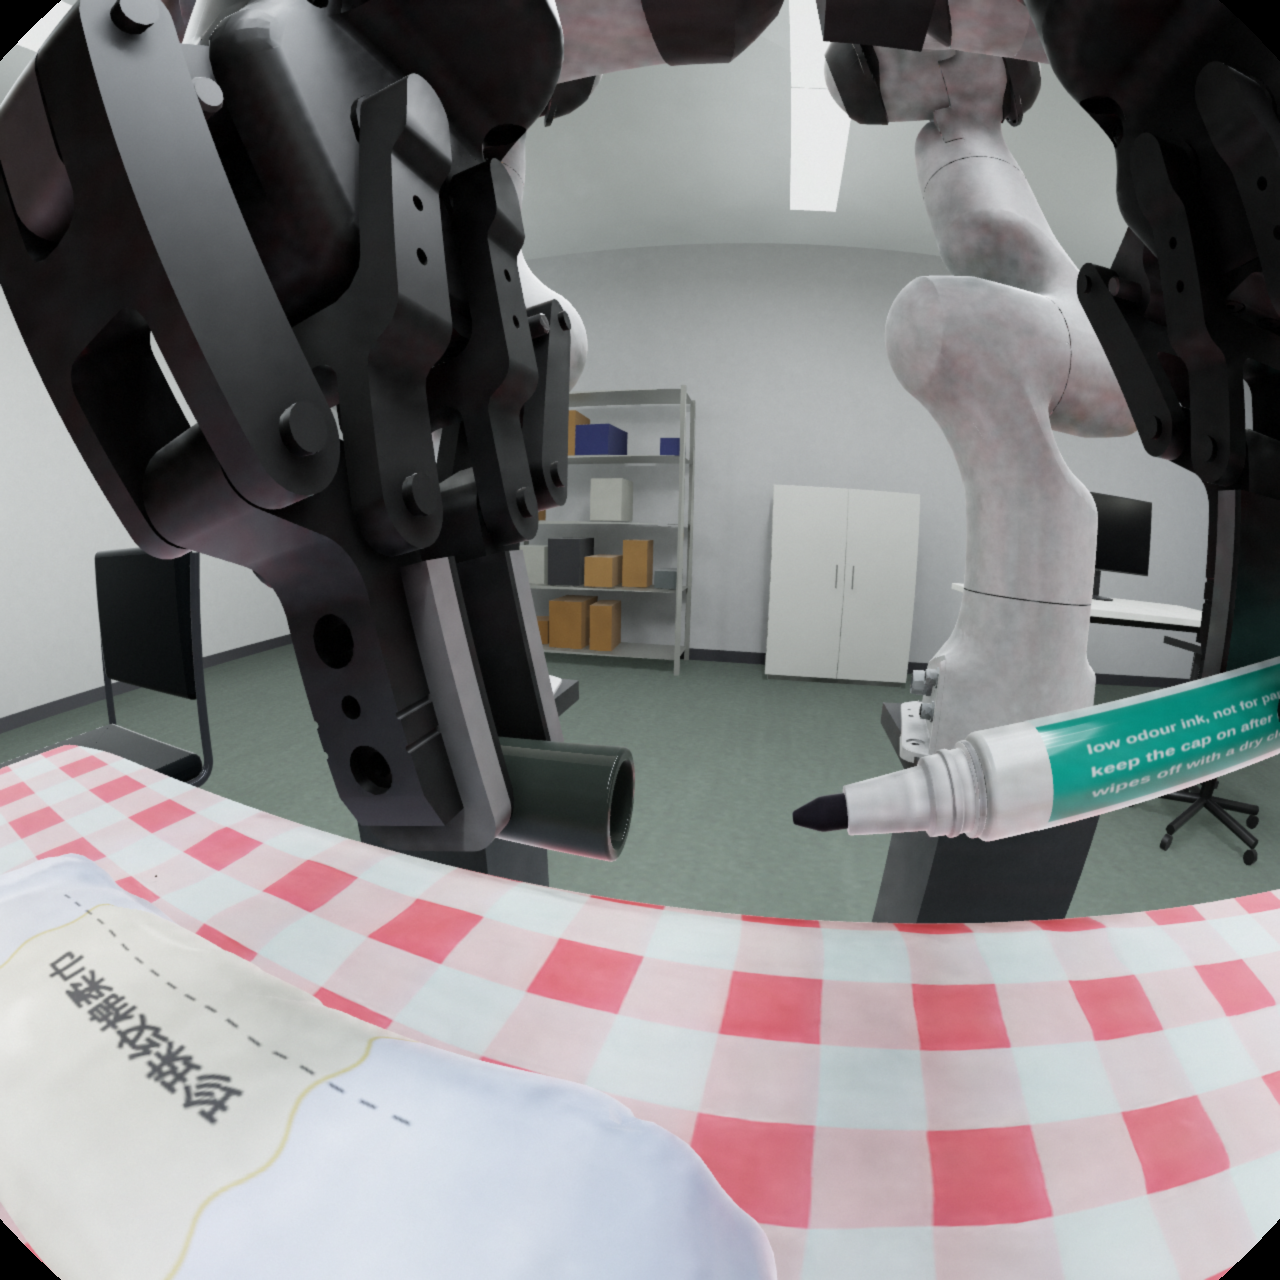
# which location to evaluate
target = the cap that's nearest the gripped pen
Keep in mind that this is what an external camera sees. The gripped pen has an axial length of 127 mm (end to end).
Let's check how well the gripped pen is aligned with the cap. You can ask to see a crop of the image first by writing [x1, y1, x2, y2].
[510, 440, 1000, 930]
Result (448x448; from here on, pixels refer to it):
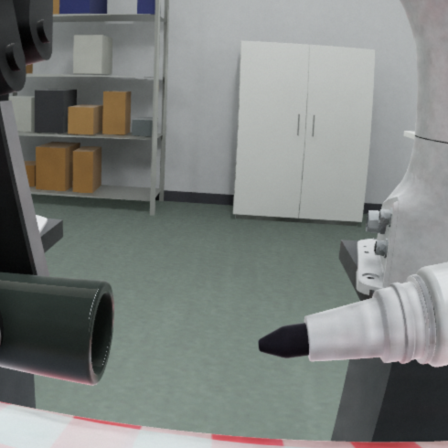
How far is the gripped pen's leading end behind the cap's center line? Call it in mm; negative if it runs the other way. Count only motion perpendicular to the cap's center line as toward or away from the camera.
1.9
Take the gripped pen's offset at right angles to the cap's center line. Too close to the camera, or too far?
Too far.
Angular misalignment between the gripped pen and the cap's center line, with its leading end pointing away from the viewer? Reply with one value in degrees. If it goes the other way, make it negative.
4.9
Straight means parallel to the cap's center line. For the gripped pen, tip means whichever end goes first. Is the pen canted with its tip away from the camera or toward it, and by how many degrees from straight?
Tip away from the camera, 4.9°
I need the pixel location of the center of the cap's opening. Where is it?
(102, 333)
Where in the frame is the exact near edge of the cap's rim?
(92, 332)
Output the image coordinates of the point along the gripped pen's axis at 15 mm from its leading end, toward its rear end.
(354, 331)
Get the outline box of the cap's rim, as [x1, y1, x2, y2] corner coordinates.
[91, 292, 112, 373]
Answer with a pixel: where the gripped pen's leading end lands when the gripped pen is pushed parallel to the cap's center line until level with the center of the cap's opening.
(105, 330)
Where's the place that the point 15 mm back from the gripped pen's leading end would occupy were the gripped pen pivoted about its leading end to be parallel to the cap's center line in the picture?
(353, 351)
